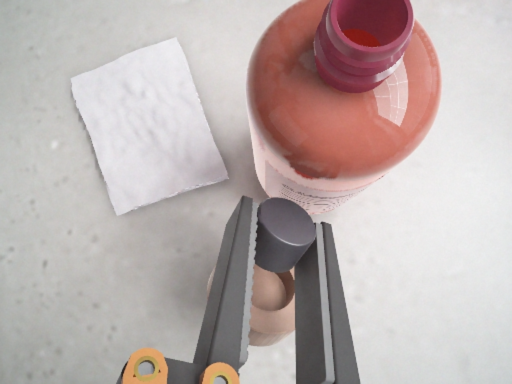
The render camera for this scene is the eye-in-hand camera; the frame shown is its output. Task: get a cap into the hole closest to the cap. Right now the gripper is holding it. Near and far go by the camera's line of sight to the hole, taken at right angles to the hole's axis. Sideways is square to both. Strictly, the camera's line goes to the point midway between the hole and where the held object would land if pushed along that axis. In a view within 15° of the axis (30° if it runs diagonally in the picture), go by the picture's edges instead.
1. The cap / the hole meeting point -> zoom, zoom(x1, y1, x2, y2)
zoom(180, 200, 360, 380)
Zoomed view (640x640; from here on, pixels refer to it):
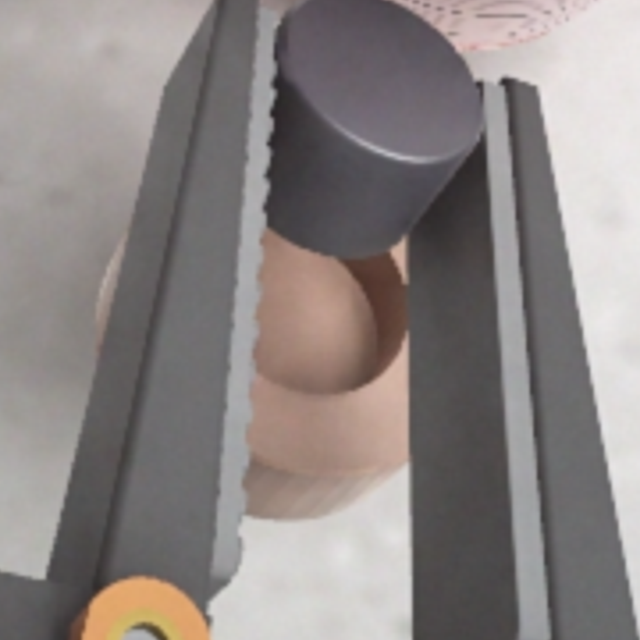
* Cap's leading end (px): (318, 169)
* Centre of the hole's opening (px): (306, 288)
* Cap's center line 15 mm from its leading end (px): (372, 89)
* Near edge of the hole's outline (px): (251, 369)
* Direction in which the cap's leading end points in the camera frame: [-0.39, 0.69, 0.61]
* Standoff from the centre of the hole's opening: 26 mm
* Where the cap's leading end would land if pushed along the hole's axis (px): (250, 270)
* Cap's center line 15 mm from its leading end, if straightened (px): (364, 99)

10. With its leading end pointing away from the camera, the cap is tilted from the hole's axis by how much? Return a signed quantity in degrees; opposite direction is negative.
-7.9

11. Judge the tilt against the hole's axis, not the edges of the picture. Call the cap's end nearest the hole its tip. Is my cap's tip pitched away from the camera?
No.

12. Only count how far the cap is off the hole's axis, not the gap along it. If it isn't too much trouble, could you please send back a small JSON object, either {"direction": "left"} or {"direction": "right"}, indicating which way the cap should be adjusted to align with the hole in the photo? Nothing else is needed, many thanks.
{"direction": "right"}
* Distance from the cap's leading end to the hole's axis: 8 mm
